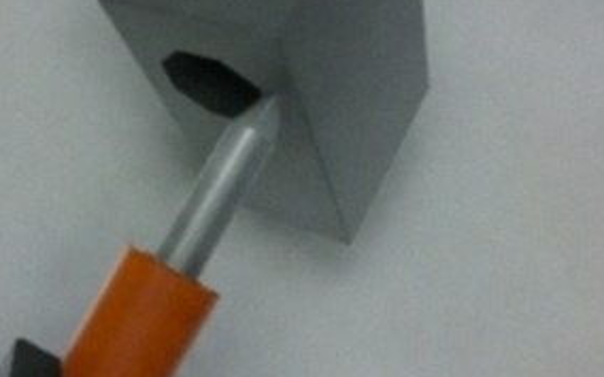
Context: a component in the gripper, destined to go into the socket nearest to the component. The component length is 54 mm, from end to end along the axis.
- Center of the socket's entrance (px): (214, 88)
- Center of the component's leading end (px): (275, 93)
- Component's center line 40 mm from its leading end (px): (120, 362)
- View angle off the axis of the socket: 67°
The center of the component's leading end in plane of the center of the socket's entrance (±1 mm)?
Yes
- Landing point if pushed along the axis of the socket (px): (278, 88)
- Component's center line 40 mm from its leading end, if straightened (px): (123, 370)
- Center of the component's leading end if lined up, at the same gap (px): (211, 93)
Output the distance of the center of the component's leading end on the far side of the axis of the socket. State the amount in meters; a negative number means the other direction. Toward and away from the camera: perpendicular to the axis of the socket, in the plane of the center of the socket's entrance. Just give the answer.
-0.0097
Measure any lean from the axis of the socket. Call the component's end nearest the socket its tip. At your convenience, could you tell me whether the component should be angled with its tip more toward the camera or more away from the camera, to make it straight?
Away
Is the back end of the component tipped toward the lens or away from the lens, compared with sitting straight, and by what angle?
Away from the lens, 12°
